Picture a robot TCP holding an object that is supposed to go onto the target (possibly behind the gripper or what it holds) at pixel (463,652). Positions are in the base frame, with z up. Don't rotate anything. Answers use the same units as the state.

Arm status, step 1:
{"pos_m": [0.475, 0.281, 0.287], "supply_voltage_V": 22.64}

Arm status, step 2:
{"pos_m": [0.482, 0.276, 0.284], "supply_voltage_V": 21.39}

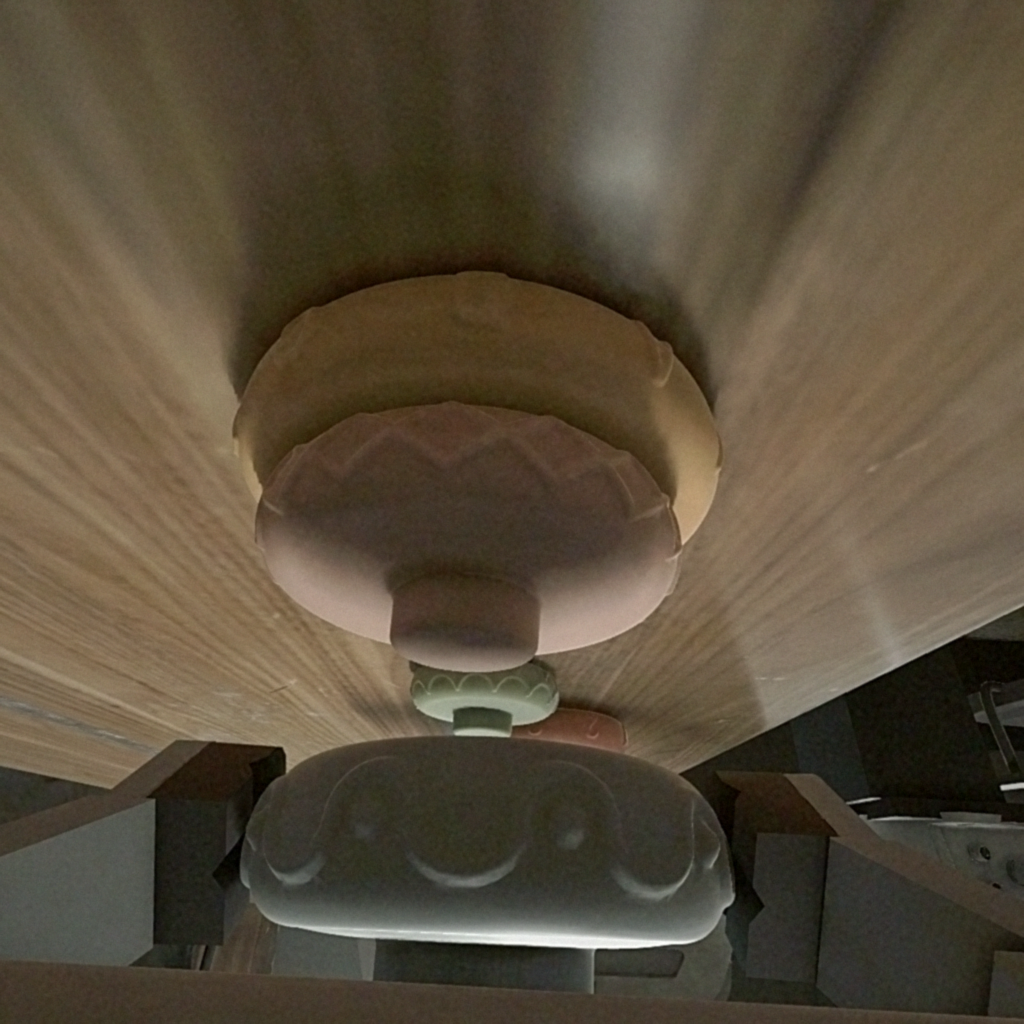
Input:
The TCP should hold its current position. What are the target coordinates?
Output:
[0.482, 0.276, 0.284]
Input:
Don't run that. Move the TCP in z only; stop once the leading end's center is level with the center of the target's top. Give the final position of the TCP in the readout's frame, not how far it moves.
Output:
[0.482, 0.276, 0.263]
